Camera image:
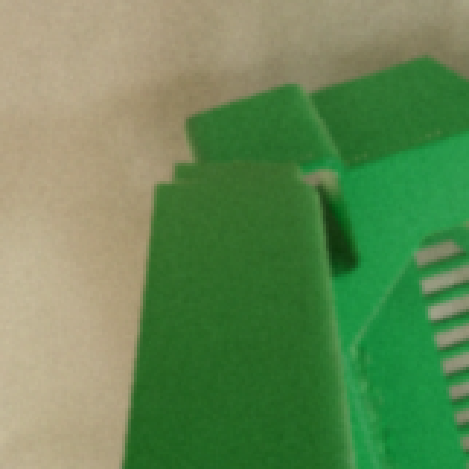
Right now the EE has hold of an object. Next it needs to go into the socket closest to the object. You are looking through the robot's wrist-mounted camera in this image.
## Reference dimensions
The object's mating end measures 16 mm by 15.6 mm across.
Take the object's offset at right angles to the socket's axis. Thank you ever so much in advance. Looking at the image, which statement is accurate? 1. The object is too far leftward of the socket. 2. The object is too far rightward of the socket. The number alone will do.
1

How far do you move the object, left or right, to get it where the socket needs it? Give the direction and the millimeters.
5 mm right

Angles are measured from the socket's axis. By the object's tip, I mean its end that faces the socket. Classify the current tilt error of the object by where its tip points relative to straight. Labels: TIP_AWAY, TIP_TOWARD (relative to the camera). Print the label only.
TIP_AWAY

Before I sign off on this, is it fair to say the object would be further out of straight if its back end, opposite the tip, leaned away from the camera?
No

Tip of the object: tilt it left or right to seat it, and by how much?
Left by 7°

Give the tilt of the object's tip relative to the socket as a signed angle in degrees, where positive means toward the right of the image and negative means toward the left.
+7°

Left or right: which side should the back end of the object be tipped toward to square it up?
Right

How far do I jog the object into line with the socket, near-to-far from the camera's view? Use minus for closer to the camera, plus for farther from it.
+11 mm

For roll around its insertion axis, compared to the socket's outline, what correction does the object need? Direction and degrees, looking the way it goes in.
Counterclockwise 15°

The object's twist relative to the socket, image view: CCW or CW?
CW
